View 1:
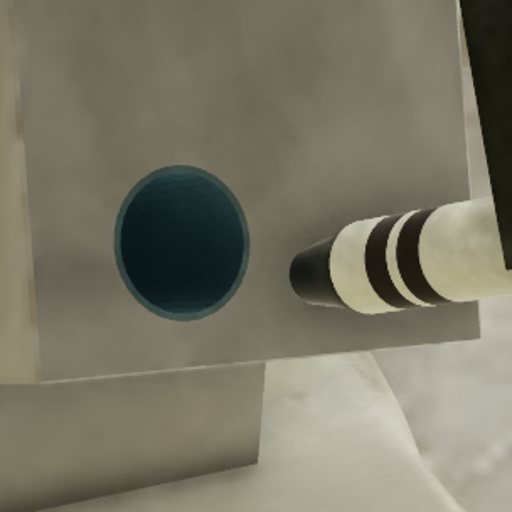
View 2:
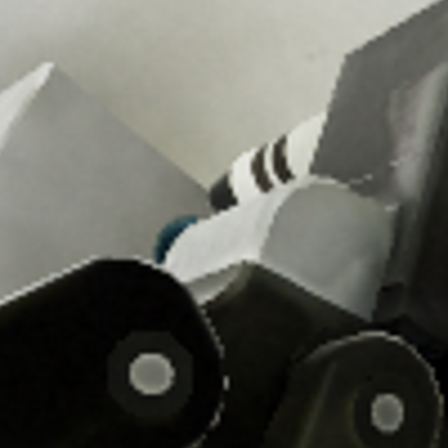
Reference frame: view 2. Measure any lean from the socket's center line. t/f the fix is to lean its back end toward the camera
false
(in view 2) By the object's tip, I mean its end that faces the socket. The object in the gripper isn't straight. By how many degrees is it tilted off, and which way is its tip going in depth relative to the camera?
5°, tip away from the camera
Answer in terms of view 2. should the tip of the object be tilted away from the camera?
no
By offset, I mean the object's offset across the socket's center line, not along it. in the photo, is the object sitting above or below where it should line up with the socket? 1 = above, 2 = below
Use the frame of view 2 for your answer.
1
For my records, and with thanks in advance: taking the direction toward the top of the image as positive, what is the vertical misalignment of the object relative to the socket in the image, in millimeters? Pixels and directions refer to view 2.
+7.0 mm
